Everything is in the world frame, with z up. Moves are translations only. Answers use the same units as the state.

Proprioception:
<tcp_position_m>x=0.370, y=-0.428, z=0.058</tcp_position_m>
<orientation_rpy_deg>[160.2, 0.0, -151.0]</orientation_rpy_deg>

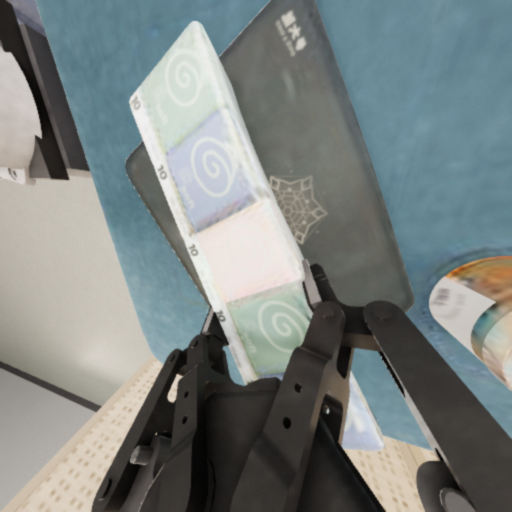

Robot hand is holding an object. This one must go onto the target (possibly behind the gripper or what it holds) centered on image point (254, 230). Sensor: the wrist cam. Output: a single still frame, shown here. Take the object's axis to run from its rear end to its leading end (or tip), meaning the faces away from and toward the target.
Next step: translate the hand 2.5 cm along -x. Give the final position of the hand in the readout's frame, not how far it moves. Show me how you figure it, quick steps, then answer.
Now at x=0.370, y=-0.428, z=0.058
Move by x=-0.025, y=0.000, z=0.000
x: 0.370 - 0.025 = 0.345
y: -0.428 + 0.000 = -0.428
z: 0.058 + 0.000 = 0.058
Answer: x=0.345, y=-0.428, z=0.058
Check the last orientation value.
[160.2, 0.0, -151.0]
